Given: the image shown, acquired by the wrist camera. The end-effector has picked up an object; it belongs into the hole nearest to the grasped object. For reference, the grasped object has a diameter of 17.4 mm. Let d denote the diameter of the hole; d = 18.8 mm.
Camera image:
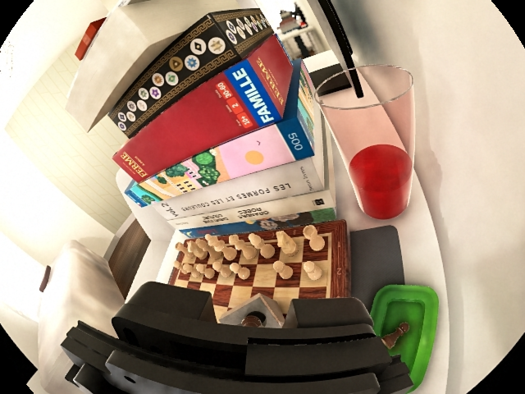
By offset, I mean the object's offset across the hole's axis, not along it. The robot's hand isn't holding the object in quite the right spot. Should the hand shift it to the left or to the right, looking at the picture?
It should shift it to the right.

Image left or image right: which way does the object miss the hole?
Image left

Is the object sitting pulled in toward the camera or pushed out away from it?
Pushed out away from the camera, 2.9 mm.

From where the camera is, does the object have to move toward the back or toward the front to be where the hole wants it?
front
